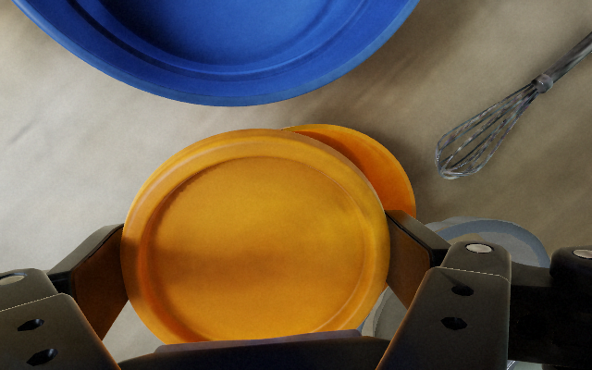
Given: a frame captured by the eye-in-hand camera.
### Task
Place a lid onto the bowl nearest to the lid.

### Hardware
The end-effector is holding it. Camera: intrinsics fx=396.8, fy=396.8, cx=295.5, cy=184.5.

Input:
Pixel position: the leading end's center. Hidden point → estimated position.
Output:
(259, 256)
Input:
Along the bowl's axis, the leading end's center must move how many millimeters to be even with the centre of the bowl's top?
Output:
9.9 mm
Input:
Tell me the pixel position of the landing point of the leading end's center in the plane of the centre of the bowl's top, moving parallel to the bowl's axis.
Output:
(256, 241)
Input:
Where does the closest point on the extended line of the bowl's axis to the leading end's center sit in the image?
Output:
(318, 249)
